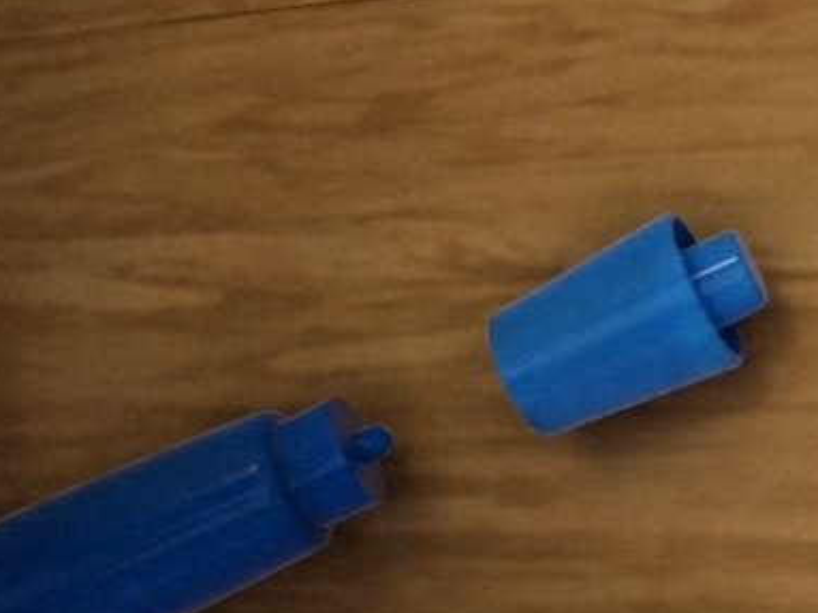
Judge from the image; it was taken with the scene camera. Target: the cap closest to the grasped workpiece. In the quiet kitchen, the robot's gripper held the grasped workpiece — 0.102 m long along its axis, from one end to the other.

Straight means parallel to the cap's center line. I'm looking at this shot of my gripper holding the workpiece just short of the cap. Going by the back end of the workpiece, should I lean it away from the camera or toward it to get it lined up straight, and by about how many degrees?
Away from the camera, 8°

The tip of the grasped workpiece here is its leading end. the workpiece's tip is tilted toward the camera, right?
no

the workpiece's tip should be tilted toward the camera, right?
yes
